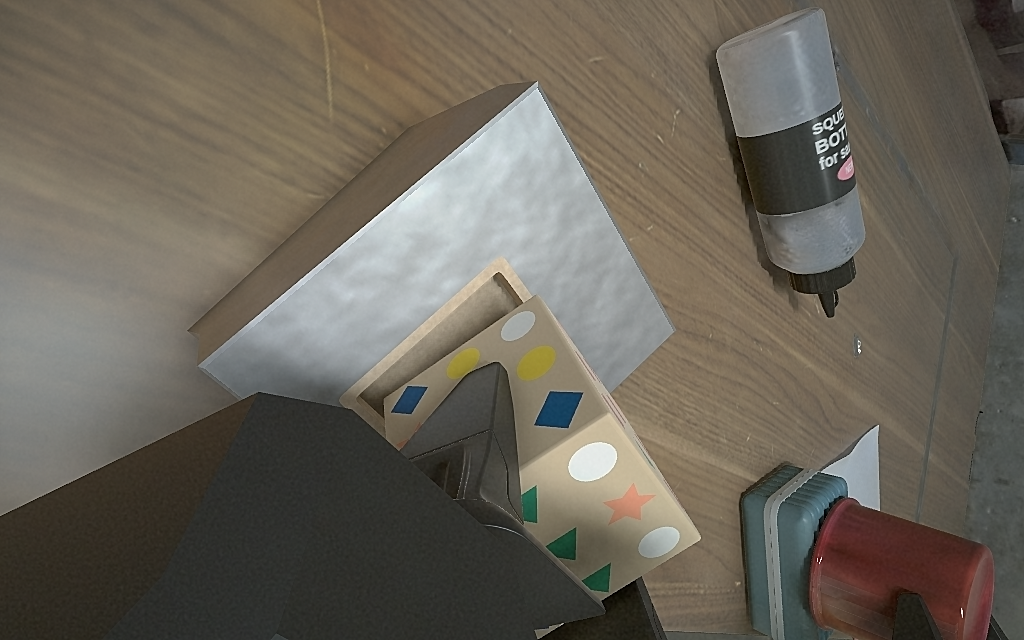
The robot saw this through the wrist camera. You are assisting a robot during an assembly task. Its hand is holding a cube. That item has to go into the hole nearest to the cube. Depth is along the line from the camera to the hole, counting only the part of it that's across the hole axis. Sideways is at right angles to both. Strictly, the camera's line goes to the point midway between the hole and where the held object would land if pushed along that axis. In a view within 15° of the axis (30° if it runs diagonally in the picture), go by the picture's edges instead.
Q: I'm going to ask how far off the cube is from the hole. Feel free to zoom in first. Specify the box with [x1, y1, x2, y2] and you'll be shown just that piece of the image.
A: [240, 20, 790, 570]
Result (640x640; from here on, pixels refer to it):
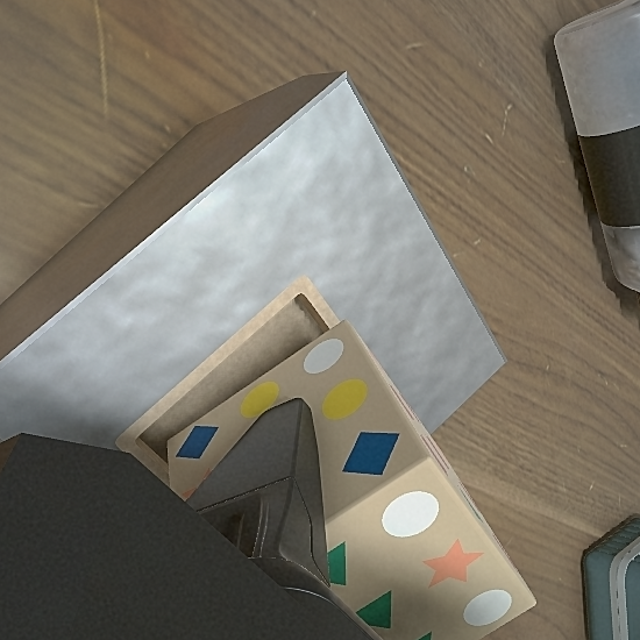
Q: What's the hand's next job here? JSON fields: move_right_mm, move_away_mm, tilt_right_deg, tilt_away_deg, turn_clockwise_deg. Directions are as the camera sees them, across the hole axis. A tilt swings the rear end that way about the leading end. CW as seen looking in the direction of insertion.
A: {"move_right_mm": -3.9, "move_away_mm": -4.6, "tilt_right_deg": 15, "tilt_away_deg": 0, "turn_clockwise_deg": 0}
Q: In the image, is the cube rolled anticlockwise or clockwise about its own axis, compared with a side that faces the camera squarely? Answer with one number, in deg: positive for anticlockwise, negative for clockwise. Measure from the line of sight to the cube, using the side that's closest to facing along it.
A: 16
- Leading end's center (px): (311, 444)
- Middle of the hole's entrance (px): (280, 433)
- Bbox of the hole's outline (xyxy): [132, 290, 401, 559]
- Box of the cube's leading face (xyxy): [164, 316, 440, 551]
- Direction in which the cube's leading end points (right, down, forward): [-0.23, -0.48, 0.84]
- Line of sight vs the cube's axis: 40 degrees
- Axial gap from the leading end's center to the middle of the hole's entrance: 8.0 mm
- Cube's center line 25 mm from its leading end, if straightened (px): (355, 489)
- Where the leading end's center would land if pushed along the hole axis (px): (300, 433)
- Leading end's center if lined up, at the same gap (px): (292, 445)
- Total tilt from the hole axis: 15 degrees
